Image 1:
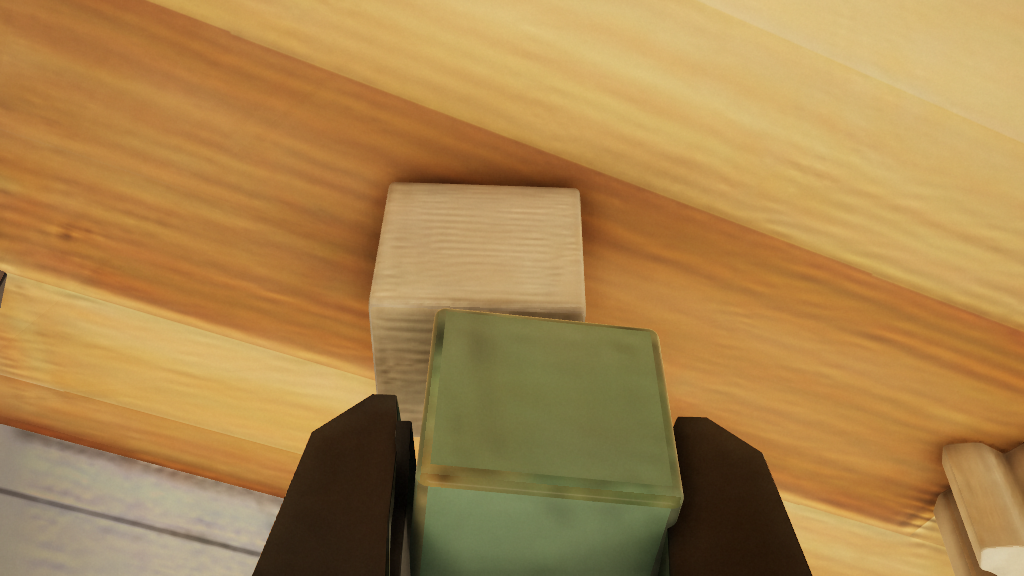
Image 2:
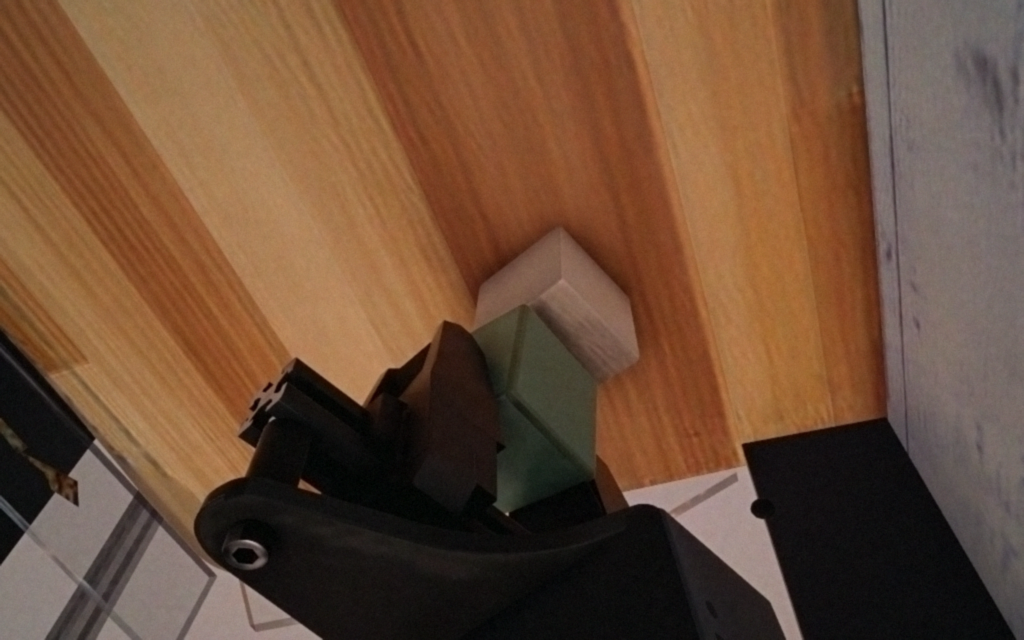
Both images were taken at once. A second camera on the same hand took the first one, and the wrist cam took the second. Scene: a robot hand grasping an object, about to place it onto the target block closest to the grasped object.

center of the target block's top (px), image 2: (555, 353)
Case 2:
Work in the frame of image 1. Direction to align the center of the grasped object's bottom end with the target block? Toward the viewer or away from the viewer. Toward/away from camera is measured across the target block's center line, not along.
away
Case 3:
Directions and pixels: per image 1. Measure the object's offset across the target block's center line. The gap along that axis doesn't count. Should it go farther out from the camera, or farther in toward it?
Farther out from the camera, 6.5 mm.
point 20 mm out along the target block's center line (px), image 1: (470, 493)
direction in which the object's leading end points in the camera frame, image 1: [0.02, -0.61, 0.80]
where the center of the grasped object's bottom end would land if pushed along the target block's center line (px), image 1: (533, 351)
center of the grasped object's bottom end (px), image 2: (511, 369)
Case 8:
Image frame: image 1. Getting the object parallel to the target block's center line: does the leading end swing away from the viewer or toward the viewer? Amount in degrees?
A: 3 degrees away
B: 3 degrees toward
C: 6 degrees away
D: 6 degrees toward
D
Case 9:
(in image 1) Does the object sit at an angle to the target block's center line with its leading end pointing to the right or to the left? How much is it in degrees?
0 degrees
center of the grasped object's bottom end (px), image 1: (533, 398)
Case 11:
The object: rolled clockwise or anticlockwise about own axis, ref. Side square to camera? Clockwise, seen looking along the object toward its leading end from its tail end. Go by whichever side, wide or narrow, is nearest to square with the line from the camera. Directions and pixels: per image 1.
clockwise
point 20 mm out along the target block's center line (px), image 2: (556, 408)
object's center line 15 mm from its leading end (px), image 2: (504, 415)
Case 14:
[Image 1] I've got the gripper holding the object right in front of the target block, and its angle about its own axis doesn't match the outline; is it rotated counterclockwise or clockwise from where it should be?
It's rotated 5° clockwise from where it should be.
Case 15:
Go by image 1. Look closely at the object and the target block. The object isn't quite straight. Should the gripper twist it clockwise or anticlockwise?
anticlockwise
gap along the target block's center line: 8.7 mm
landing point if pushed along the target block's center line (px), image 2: (513, 347)
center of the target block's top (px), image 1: (476, 380)
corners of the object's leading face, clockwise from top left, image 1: (435, 302), (660, 324), (619, 481), (421, 463)
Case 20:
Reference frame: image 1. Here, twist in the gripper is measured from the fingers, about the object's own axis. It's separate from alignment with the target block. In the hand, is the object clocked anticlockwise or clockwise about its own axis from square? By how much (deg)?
5 degrees clockwise
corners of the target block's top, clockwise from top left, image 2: (468, 346), (562, 279), (642, 360), (549, 418)
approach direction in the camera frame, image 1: [0.02, -0.68, 0.73]
